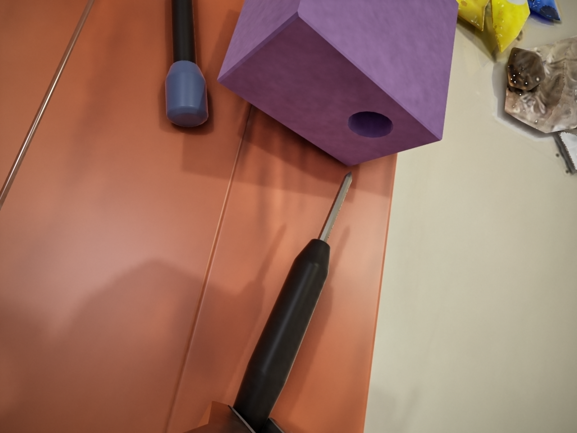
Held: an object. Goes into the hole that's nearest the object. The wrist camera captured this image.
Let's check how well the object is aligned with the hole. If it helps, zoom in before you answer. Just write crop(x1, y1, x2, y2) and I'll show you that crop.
crop(250, 80, 490, 320)
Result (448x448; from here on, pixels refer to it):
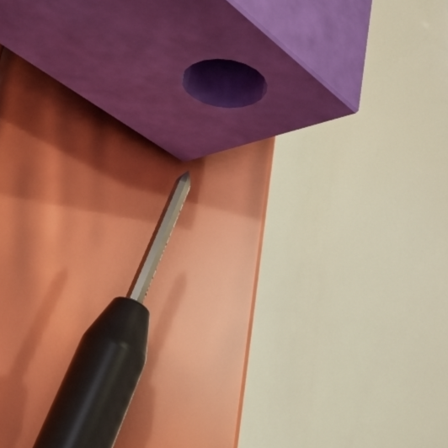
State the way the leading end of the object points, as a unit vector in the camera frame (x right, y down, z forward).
[0.40, -0.86, 0.32]
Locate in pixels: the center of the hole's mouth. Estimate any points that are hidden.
(223, 84)
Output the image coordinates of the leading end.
(188, 170)
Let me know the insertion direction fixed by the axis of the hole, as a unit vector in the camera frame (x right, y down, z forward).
[0.23, -0.93, 0.30]
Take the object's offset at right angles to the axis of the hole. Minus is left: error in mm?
-2.7 mm
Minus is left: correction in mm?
2.7 mm
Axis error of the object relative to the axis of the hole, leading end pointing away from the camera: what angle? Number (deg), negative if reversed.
4
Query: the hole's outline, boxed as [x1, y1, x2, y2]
[181, 59, 266, 107]
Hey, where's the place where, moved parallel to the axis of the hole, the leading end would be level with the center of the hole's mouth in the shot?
(207, 77)
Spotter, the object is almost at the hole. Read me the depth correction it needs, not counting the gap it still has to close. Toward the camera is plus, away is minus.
-1.4 mm
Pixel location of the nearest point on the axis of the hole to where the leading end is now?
(205, 177)
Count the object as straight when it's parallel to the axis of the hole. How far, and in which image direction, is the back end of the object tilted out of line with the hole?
10° to the left
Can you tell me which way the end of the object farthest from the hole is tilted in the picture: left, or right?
Left
